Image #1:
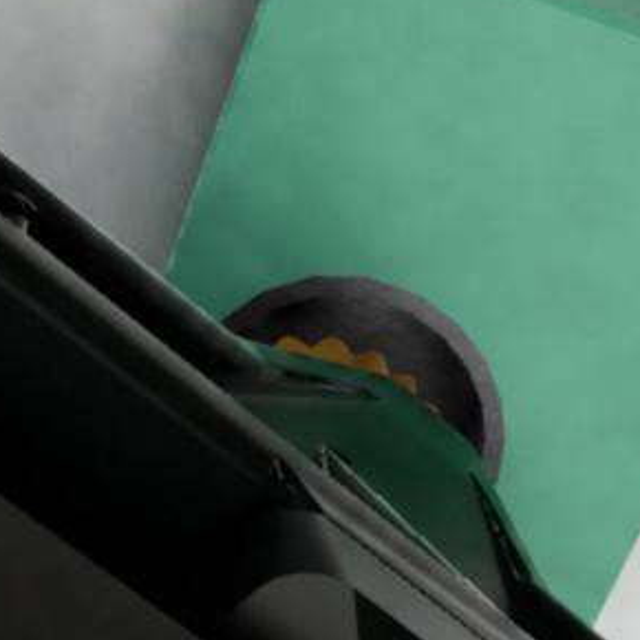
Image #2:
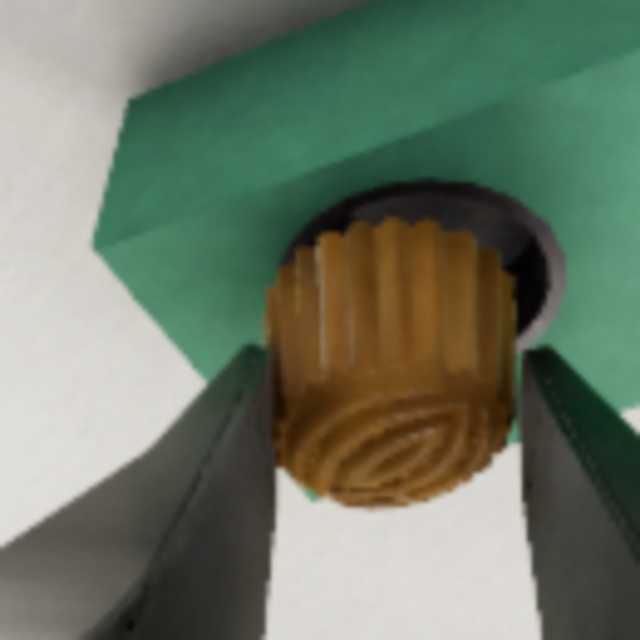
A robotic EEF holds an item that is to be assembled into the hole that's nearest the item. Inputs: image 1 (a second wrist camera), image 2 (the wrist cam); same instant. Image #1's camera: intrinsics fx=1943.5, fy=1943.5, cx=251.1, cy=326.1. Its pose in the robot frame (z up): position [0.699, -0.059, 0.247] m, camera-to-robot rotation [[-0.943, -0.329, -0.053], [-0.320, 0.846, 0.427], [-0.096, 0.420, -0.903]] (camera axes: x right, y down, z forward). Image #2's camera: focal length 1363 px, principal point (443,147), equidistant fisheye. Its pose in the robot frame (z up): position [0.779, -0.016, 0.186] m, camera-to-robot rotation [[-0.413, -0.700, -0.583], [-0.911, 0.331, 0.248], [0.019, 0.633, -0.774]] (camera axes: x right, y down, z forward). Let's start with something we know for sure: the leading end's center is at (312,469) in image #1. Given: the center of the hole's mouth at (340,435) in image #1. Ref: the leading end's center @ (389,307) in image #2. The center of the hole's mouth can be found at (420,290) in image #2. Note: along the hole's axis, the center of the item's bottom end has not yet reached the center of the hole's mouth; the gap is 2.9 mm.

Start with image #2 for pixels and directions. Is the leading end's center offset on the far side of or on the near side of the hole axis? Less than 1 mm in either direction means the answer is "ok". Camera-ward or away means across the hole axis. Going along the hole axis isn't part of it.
ok

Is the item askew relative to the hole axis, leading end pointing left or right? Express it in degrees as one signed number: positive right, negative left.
-1

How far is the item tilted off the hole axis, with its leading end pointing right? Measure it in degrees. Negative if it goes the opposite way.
-1

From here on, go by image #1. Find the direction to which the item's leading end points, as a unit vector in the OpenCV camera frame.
[0.08, -0.41, 0.91]

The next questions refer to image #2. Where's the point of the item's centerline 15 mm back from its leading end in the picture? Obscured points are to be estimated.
(390,408)

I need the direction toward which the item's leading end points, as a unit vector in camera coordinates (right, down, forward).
[-0.04, -0.64, 0.77]

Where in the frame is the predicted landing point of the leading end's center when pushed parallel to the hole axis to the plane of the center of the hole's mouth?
(389,289)

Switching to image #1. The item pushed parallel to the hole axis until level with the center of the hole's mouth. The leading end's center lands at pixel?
(313,456)

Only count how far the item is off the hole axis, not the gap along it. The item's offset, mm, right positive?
-2 mm

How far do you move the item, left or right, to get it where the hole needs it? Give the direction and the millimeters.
2 mm right
